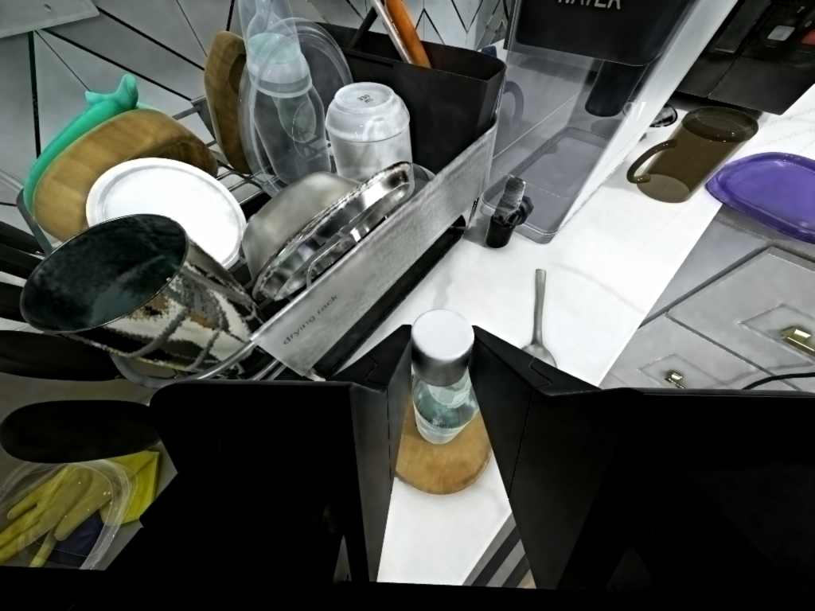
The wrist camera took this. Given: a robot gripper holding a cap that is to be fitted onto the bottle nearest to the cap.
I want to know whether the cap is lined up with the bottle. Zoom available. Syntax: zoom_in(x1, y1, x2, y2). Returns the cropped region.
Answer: zoom_in(380, 300, 520, 440)
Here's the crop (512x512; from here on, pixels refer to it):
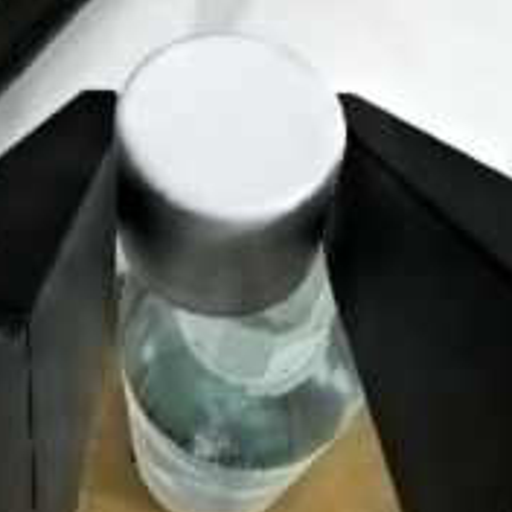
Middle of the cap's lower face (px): (217, 223)
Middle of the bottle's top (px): (267, 270)
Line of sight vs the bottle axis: 17°
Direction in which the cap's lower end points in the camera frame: [0.04, 0.66, 0.75]
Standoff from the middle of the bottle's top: 4.2 mm
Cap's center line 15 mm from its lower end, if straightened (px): (225, 173)
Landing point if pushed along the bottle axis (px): (215, 235)
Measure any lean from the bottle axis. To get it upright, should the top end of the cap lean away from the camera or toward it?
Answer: toward
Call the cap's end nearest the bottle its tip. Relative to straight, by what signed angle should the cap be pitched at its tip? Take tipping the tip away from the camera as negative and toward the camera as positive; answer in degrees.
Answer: -10°
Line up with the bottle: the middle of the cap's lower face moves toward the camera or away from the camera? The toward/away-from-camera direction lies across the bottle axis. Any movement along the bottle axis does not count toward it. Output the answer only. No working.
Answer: Toward
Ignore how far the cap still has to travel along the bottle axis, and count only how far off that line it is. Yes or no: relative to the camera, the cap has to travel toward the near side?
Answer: Yes
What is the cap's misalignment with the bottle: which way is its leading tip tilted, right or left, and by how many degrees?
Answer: Right, 2 degrees
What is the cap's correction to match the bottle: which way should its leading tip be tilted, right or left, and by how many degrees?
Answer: Left, 2 degrees
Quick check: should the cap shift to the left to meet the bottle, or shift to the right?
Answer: It should shift to the right.
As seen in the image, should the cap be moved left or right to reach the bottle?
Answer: Right
